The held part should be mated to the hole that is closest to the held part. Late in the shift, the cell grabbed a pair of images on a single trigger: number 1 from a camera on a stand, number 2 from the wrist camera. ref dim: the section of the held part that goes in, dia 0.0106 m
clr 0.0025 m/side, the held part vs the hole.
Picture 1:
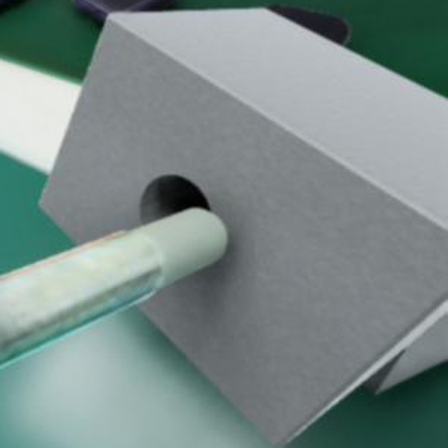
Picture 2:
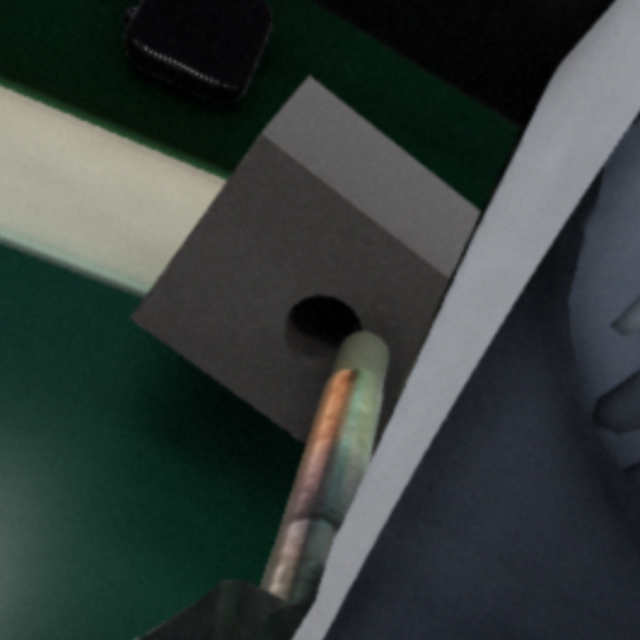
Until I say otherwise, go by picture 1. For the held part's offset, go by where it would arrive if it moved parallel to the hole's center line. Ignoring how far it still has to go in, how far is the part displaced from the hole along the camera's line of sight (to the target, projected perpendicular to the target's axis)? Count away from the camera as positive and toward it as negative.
-7.5 mm

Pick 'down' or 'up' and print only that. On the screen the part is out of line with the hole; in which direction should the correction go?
up
